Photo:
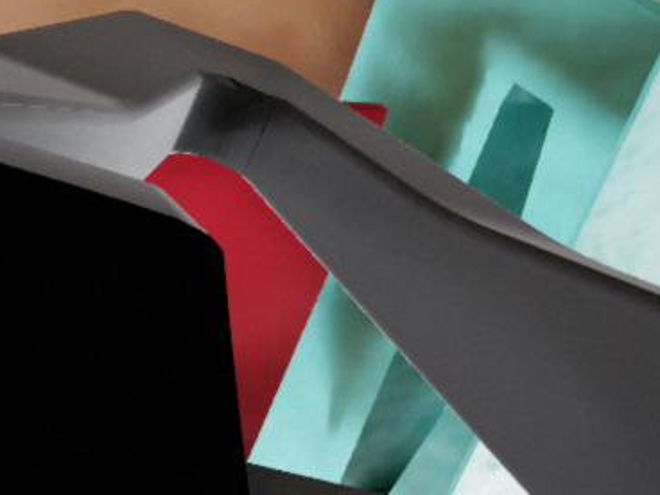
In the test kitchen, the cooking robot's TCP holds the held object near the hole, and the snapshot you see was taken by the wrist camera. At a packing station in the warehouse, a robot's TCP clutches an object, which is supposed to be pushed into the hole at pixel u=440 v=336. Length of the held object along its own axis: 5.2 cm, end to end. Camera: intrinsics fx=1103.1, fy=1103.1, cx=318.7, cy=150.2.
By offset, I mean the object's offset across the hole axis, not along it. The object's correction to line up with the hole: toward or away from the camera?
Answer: Toward
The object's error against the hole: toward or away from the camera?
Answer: Away
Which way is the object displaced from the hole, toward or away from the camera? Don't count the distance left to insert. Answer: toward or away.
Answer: away
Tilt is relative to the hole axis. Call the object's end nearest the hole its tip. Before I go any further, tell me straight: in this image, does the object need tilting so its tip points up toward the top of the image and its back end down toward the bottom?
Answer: Yes
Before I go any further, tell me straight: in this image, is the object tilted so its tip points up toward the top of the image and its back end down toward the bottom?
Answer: No
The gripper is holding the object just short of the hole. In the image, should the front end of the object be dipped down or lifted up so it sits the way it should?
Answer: up
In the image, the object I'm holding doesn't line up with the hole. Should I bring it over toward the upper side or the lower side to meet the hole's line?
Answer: lower
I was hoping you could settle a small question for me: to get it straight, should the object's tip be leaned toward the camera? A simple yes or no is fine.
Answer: No
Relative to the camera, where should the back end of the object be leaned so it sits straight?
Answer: Toward the camera
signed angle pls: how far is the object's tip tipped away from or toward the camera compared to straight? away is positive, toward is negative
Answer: -11°
